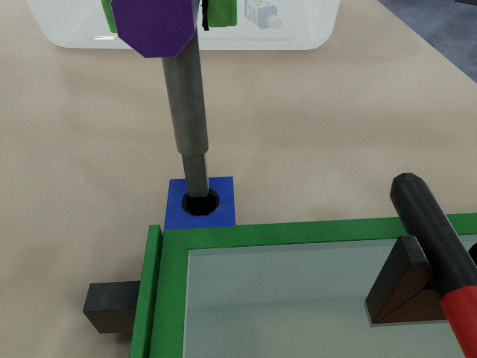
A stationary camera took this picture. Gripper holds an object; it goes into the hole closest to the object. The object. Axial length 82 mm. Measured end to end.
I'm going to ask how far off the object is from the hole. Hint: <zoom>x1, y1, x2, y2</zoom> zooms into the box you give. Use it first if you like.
<zoom>140, 130, 260, 250</zoom>
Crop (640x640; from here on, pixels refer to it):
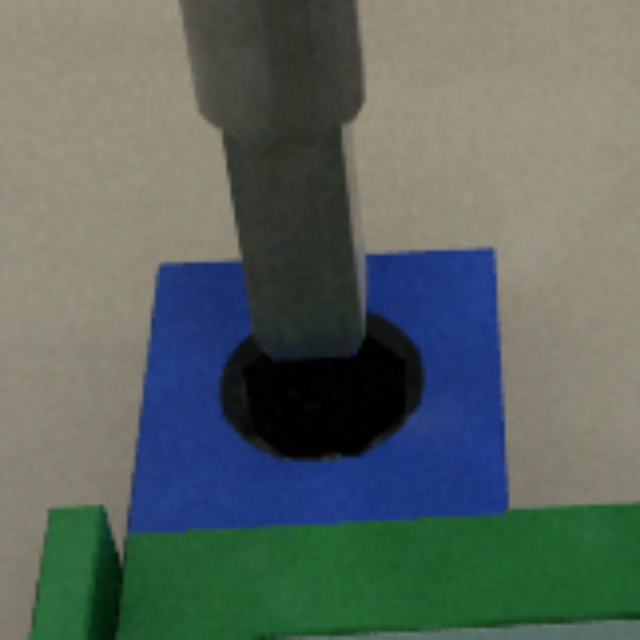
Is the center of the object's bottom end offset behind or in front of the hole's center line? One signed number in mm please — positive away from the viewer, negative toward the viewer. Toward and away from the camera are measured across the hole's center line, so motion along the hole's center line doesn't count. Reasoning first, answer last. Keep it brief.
Bottom at (315, 333), hole at (322, 381)
Gap along the axis ≈ 7.4 mm
Pushed straight in, it lands at (325, 397)
Its miss has a component of 16.2 px toward the viewer
Scale that way ≈ 9.75 px/mm
Offset = 16.2 / 9.75 = 1.7 mm
Answer: -1.7
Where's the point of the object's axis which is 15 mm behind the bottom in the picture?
(294, 171)
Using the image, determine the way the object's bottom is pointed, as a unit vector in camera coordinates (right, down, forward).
[0.03, 0.77, 0.63]
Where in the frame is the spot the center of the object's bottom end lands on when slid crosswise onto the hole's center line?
(312, 317)
